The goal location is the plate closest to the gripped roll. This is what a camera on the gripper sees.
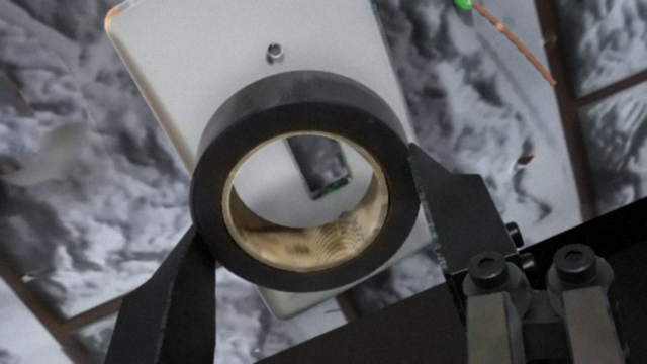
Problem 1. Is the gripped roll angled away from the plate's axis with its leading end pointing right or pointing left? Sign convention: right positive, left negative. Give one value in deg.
7
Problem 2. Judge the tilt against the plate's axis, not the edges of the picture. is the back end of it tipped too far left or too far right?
left
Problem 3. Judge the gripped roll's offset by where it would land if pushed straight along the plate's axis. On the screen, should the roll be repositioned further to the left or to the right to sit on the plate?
It should be repositioned further to the right.
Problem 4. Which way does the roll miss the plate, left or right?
left
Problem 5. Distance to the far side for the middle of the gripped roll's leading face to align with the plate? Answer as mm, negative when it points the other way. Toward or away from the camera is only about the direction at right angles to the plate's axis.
4.7
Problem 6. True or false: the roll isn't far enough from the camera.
True
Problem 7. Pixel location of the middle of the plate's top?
[303, 146]
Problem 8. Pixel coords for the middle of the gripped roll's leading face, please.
[303, 168]
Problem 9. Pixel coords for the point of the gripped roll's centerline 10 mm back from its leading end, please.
[304, 188]
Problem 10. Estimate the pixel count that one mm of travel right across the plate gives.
3.3
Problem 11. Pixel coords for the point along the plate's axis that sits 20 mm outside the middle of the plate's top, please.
[314, 179]
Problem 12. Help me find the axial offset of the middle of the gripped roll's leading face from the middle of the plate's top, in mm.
20.8
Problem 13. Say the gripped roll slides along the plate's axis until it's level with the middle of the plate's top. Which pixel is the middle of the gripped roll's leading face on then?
[293, 135]
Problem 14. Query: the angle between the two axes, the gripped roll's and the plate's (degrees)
7
